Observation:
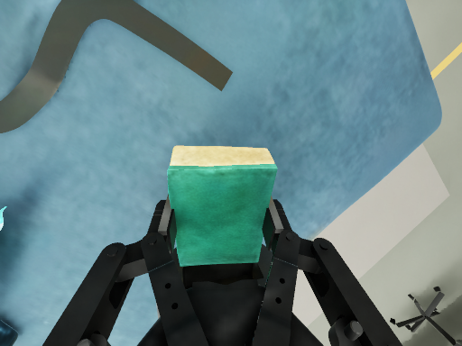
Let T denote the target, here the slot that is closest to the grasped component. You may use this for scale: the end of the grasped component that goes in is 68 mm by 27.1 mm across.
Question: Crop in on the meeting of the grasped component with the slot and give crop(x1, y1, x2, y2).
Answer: crop(90, 80, 340, 330)
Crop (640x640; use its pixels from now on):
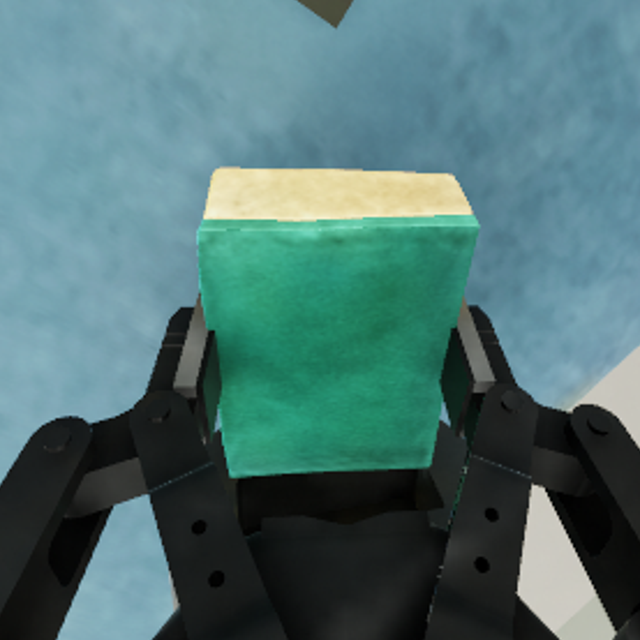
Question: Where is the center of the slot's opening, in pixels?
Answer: (338, 491)
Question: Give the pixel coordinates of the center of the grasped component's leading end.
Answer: (329, 440)
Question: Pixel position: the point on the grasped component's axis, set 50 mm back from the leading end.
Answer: (332, 340)
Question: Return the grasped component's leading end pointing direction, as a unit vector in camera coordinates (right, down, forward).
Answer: [-0.05, 0.82, 0.57]
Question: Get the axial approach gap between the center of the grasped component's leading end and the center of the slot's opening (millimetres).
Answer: 15 mm
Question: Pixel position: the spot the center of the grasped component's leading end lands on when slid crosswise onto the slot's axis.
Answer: (339, 459)
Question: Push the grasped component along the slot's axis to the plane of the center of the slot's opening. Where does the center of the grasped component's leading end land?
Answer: (328, 471)
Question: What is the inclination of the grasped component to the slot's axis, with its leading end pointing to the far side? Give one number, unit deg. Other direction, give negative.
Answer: +13
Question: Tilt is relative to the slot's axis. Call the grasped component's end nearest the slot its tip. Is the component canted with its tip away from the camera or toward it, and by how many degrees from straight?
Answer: Tip away from the camera, 13°
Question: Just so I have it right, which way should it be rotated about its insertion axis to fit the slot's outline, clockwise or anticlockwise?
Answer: Anticlockwise
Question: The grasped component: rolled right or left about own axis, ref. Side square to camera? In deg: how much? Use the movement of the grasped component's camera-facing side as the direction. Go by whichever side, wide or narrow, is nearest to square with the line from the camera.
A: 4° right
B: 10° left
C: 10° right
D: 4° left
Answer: A
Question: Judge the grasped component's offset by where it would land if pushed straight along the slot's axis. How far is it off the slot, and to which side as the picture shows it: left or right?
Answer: 4 mm to the left
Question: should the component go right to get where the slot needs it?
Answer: yes
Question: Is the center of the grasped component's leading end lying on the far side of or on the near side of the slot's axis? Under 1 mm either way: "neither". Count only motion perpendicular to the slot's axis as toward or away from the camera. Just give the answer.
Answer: far side
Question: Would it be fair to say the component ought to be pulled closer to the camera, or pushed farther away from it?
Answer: pulled
